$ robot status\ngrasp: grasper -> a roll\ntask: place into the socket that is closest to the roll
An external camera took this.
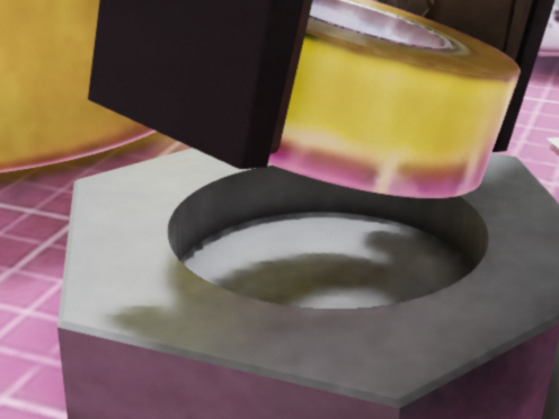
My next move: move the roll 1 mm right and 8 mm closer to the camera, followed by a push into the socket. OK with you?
No. That move goes the wrong way. Tilt the roll's top 15° left and 7° closer to the camera, pivoting on its bottom. Move the roll 1 mm right and 8 mm farther from the camera. Then slide it straight in.
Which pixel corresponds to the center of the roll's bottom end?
[319, 129]
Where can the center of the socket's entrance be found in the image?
[327, 224]
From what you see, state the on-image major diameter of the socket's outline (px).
320
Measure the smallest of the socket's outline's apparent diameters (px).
146
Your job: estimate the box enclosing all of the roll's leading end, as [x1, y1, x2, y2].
[155, 73, 480, 199]
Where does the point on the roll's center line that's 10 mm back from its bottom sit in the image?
[341, 58]
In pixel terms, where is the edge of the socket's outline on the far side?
[328, 161]
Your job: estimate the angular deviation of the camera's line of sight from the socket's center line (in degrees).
63
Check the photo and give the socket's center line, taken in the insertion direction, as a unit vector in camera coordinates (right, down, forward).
[-0.02, 0.90, 0.43]
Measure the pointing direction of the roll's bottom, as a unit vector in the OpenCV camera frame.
[-0.28, 0.91, 0.31]
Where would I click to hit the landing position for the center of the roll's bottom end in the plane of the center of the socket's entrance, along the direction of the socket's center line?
[317, 248]
